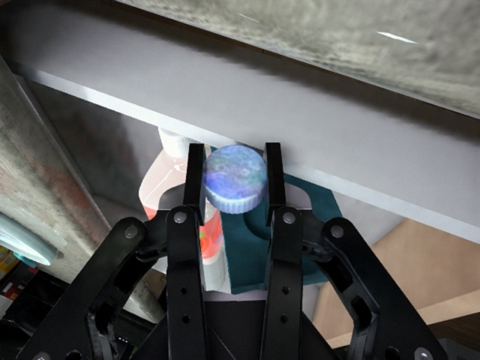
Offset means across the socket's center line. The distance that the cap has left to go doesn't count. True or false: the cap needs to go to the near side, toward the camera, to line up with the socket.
True
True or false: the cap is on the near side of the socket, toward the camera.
False
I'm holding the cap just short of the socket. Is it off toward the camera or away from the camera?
It's off away from the camera.
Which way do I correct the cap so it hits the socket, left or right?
right
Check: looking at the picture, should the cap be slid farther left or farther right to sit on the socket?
Farther right
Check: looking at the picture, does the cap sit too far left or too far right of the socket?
Too far left
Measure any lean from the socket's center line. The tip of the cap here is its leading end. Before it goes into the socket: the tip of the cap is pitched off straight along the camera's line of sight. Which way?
Away from the lens
